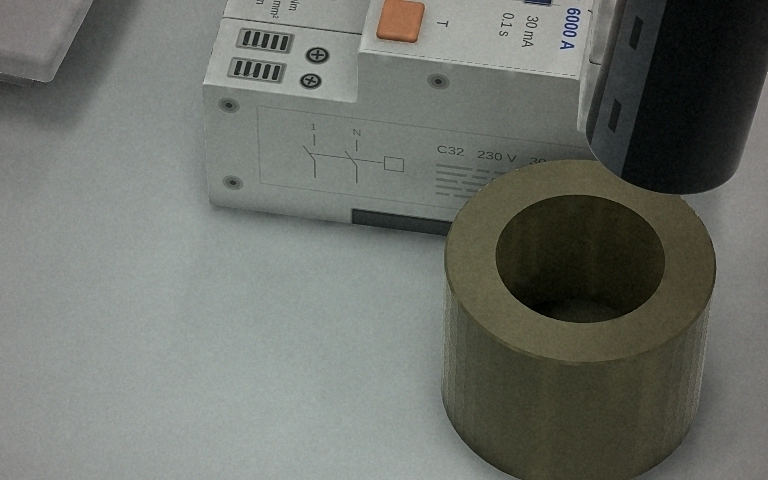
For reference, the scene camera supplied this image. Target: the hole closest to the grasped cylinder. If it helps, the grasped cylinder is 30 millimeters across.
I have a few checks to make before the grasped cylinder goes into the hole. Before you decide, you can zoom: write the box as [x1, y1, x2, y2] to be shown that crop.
[298, 0, 768, 470]
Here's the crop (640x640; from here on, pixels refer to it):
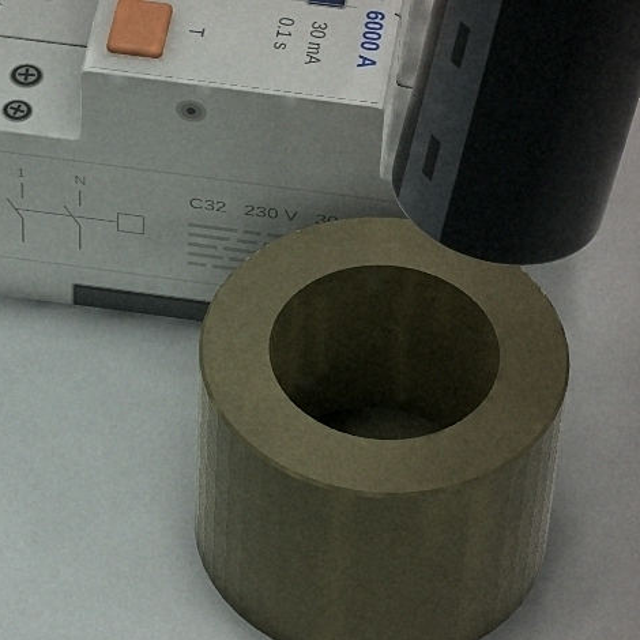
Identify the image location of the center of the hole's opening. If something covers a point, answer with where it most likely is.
[384, 350]
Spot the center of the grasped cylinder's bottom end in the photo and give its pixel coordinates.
[495, 199]
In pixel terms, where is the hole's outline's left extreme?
[269, 339]
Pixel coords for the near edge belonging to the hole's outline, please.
[374, 439]
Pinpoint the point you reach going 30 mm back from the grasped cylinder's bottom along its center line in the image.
[542, 27]
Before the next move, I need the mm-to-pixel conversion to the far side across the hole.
5.2
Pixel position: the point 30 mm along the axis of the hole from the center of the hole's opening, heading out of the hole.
[395, 209]
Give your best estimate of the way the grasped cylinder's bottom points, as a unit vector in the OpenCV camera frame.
[-0.15, 0.75, 0.65]
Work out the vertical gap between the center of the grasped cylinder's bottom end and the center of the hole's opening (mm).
30.2 mm
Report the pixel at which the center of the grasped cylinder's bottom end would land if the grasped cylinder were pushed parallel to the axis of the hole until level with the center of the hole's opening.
[480, 342]
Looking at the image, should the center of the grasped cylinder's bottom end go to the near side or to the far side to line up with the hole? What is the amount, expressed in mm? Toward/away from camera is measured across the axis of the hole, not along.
near side, 3.4 mm
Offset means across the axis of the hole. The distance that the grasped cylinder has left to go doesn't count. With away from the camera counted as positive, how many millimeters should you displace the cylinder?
-3.4 mm
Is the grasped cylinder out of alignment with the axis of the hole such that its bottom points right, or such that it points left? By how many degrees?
left, 7°
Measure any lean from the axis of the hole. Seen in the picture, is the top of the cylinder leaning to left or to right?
right
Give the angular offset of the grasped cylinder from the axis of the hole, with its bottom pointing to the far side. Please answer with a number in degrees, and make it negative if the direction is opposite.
-9
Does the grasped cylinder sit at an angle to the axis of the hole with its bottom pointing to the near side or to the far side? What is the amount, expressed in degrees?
near side, 9°
